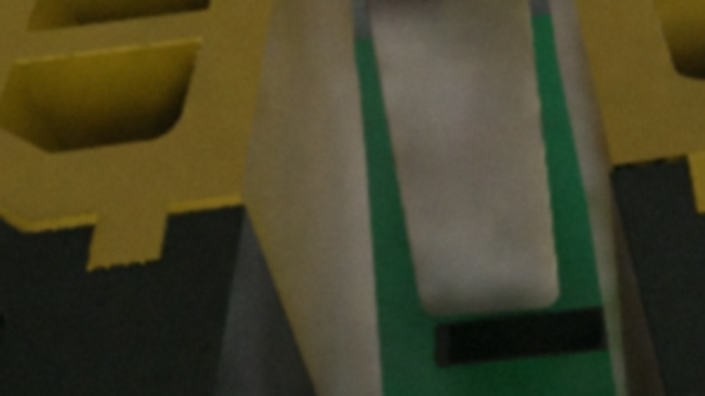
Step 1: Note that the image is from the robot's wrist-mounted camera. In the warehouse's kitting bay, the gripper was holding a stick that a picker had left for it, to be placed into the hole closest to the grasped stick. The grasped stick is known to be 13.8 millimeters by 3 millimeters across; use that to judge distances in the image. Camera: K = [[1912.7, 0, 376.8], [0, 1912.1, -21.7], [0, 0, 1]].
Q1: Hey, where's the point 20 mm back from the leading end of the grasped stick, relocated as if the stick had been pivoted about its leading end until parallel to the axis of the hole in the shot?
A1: (454,169)
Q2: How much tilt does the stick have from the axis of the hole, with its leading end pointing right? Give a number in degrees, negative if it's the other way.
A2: -4
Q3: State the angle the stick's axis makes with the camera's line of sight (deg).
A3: 38
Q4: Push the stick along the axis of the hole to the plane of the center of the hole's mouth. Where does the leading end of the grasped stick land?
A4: (496,324)
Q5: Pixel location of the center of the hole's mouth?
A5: (523,336)
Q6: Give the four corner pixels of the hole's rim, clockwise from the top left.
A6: (447,325), (599,309), (602,347), (447,363)
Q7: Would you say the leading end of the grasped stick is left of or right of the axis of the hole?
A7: Left
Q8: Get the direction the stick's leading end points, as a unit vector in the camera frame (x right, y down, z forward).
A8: [0.13, 0.73, 0.67]
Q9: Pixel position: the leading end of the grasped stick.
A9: (490,302)
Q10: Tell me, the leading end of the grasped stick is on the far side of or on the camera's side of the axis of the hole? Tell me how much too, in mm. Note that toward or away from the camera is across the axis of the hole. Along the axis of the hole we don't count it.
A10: 2.4 mm to the far side
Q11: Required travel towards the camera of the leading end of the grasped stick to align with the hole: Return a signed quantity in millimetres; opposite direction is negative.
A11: 2.4
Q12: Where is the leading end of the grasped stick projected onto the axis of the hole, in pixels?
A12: (518,314)
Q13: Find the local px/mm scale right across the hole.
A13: 9.9
